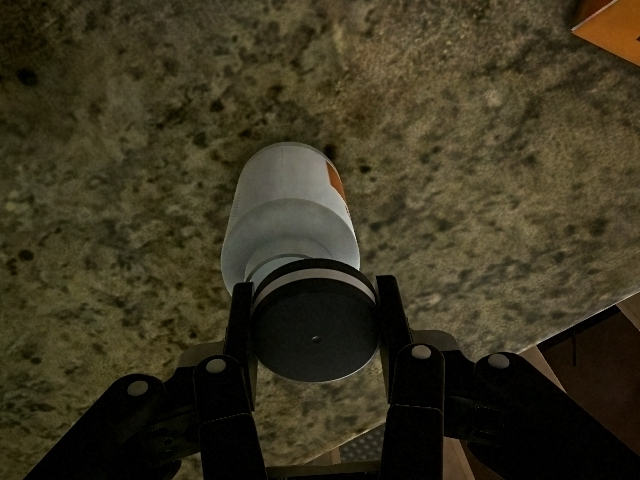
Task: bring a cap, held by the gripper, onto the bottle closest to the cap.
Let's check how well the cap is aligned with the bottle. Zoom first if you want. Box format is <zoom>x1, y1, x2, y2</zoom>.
<zoom>130, 200, 410, 480</zoom>
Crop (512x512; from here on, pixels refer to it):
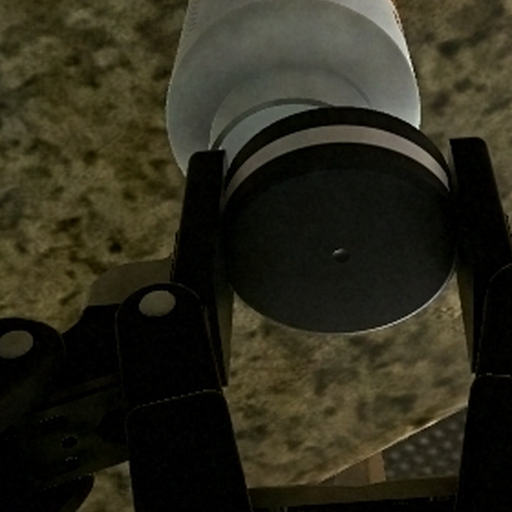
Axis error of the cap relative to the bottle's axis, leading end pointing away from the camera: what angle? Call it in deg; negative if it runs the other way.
-11
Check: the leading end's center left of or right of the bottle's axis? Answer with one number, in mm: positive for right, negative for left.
7
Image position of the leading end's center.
[338, 196]
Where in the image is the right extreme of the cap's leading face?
[452, 191]
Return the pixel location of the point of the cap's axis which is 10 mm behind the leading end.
[340, 236]
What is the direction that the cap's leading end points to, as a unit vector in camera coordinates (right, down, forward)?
[-0.04, -0.58, 0.82]
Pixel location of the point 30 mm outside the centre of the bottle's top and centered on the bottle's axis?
[296, 275]
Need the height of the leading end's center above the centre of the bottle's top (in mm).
7 mm
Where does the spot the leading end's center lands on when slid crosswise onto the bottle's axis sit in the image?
[294, 196]
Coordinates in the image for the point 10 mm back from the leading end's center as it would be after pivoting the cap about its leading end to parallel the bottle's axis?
[340, 227]
